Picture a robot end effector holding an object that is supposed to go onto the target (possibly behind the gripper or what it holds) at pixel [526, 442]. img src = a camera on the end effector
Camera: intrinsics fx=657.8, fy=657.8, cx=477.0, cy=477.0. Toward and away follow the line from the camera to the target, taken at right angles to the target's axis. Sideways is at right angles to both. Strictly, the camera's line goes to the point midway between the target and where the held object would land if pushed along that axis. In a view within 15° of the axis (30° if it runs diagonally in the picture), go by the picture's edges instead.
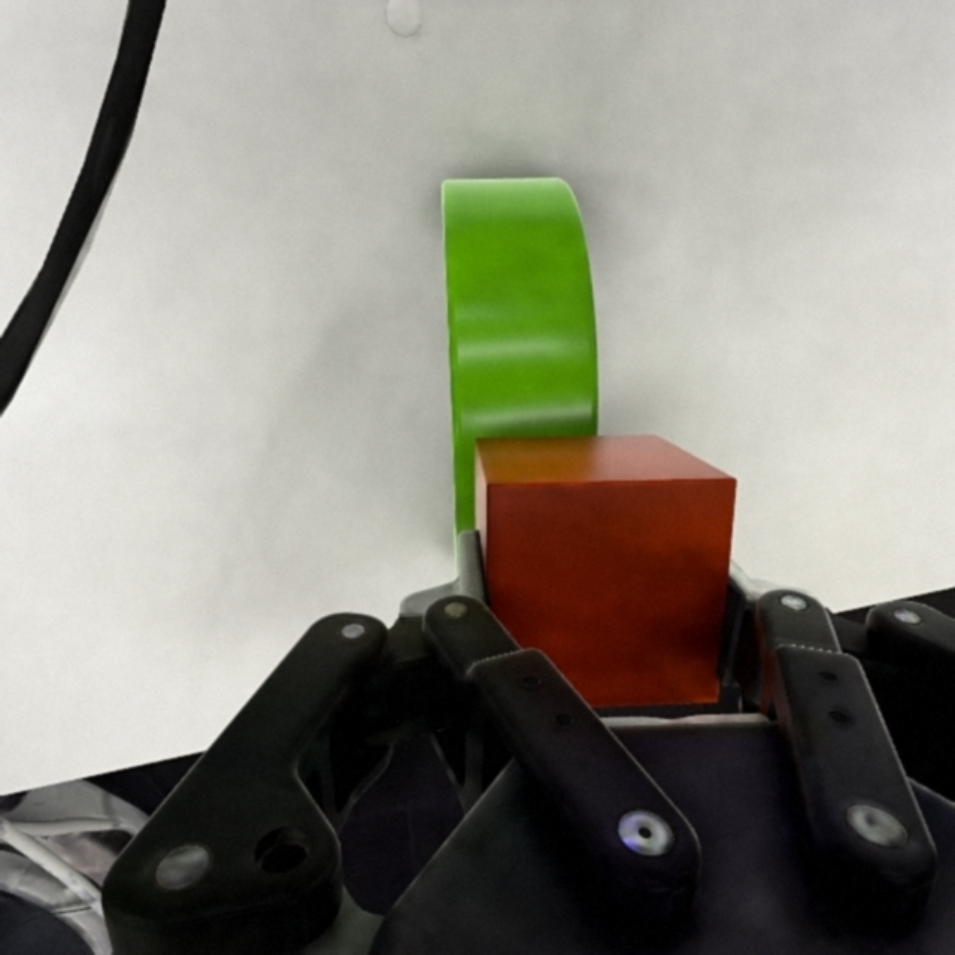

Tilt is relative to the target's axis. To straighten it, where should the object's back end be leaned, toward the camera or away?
It should be leaned away from the camera.
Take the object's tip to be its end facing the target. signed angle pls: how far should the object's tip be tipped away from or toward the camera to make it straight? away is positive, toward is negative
-6°
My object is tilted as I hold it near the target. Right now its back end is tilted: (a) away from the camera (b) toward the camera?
b
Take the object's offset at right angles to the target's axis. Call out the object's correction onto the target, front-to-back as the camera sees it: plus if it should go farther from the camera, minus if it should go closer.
-25 mm
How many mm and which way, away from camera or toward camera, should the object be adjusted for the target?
25 mm toward the camera.
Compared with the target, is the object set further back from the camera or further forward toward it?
Further back
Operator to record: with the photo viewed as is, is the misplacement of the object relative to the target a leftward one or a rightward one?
Rightward
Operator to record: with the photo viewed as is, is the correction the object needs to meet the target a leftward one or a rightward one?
Leftward
